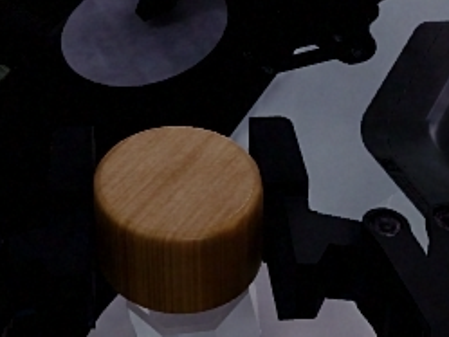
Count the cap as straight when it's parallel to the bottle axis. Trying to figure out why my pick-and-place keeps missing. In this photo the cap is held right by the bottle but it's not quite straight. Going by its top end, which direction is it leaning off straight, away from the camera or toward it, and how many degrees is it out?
Away from the camera, 6.3°

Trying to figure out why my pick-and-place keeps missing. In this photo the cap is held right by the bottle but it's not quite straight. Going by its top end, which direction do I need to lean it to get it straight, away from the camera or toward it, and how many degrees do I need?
Toward the camera, 6.3°

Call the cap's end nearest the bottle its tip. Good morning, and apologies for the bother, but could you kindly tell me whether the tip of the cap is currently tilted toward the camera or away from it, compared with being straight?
Toward

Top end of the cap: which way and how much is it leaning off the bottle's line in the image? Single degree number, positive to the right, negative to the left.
11.8°
